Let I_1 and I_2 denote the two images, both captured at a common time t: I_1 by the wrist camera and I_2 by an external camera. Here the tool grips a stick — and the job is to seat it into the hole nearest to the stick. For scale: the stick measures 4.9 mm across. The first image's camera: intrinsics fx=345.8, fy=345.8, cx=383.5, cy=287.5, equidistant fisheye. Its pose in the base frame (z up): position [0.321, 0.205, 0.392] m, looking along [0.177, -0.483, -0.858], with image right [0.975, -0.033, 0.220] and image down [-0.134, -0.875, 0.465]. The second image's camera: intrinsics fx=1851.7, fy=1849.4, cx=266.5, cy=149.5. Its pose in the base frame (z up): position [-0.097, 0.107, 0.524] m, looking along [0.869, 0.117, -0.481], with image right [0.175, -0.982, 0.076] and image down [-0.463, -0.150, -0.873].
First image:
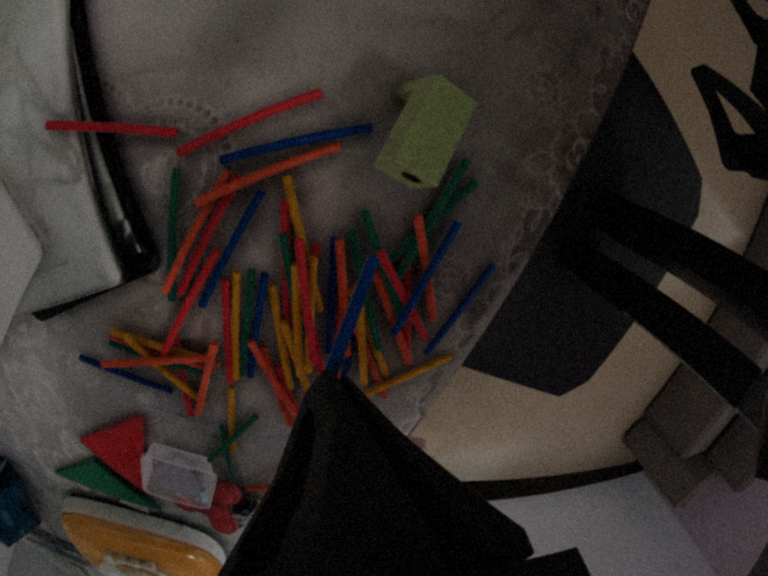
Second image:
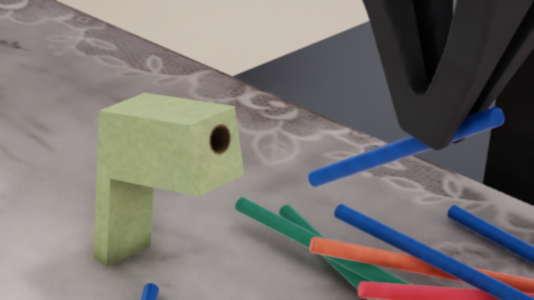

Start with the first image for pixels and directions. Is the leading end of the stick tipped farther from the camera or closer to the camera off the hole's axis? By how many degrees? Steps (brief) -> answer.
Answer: If it were straight, the stick would be seen about 89° from end-on
It's seen about 68° from end-on
Its back end leans 89 - 68 = 21° closer to the camera, so its leading end points farther from the camera
Answer: Farther, 21 degrees

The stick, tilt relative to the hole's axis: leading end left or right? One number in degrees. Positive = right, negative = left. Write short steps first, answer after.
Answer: Leading end at (374, 257)
30 mm back along its center line: (346, 331)
If it were straight, that would be at (341, 328)
The difference has a component of 5.4 px right
At about 2.7 px/mm, that's 5.4 / 2.7 = 2.0 mm
Its back end leans asin(2.0 / 30) = 4° that way, so its leading end points left
Answer: -4

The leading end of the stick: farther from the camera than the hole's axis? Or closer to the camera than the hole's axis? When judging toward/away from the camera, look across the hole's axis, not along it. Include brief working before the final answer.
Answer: The first image: leading end at (374, 257), hole at (410, 177)
The second image: leading end at (314, 179), hole at (220, 139)
Let g be the gap along the axis, d the offset away from the first image's camera, and s the offset to the right in the first image
s ≈ 0.3 mm
In the first image it looks 32.9 mm out along the axis: 0.97 g + 0.26 d = 32.9
In the second image it looks 6.5 mm across the axis (down is positive): 0.71 d - 0.71 s = 6.5
Solving: g = 31.4 mm, d = 9.5 mm
Answer: Farther
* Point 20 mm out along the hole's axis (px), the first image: (387, 227)
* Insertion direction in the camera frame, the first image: [0.42, -0.90, -0.06]
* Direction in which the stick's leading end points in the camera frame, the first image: [0.32, -0.89, 0.31]
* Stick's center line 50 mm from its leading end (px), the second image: (431, 138)
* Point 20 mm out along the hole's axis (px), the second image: (271, 147)
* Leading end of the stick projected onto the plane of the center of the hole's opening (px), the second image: (233, 164)
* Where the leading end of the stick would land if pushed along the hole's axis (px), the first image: (408, 183)
